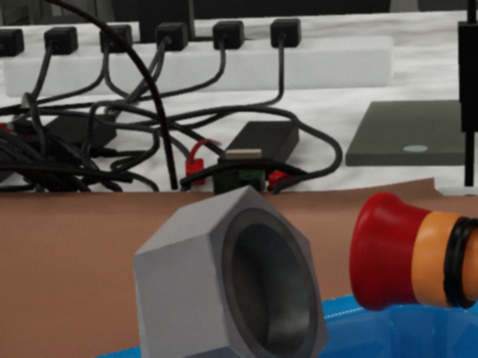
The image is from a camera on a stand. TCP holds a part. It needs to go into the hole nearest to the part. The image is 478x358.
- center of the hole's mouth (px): [271, 289]
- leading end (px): [367, 250]
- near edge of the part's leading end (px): [345, 257]
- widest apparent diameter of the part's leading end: 114 px
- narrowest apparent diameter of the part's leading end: 41 px
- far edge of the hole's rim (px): [304, 279]
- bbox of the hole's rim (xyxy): [231, 223, 309, 356]
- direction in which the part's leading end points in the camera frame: [-0.89, -0.10, 0.45]
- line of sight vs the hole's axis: 58°
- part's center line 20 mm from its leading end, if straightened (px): [422, 234]
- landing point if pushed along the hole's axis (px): [302, 268]

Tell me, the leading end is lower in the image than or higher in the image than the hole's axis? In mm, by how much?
4 mm higher

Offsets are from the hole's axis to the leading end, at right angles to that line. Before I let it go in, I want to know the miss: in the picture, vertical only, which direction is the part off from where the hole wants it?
Up

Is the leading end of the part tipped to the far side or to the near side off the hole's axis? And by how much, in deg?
5° to the near side

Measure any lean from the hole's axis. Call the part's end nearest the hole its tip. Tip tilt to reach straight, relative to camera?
5° away from the camera.

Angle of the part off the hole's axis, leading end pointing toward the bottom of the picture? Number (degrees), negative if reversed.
-22

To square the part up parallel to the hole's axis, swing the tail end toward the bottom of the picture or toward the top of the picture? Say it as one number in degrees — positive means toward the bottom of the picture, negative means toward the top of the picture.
-22

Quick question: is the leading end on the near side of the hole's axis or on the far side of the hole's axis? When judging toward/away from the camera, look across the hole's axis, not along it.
far side

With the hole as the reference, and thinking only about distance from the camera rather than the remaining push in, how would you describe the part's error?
Further from the camera than the target
